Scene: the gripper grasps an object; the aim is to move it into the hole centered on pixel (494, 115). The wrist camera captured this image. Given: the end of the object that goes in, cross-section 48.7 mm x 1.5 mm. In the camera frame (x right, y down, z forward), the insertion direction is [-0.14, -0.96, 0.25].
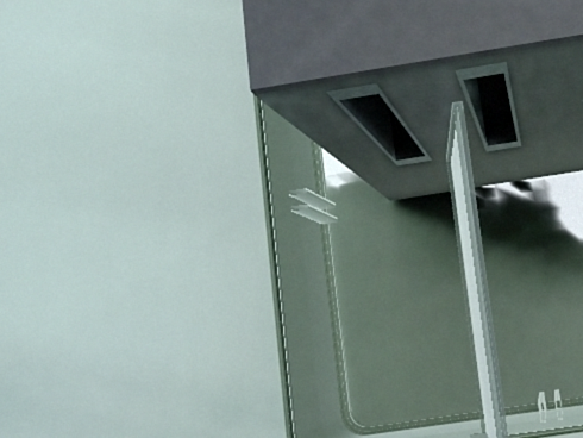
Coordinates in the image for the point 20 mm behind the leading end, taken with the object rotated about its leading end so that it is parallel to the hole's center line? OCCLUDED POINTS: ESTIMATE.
(469, 247)
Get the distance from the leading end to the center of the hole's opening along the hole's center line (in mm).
2.0
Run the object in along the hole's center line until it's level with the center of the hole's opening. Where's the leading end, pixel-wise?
(451, 121)
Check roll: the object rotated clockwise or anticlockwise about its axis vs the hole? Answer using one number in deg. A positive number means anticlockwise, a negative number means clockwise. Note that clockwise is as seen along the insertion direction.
-7
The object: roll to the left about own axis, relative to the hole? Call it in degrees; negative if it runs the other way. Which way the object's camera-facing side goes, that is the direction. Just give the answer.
-7
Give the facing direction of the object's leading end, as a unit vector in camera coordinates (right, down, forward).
[-0.12, -0.96, 0.24]
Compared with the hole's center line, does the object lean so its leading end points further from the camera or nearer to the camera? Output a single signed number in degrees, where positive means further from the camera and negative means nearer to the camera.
-1
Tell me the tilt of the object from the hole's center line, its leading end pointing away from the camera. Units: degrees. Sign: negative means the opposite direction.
-1
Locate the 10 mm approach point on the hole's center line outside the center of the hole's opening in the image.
(503, 171)
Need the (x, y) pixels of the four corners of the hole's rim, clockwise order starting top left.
(463, 79), (503, 73), (517, 141), (487, 146)
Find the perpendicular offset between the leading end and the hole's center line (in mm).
7.6
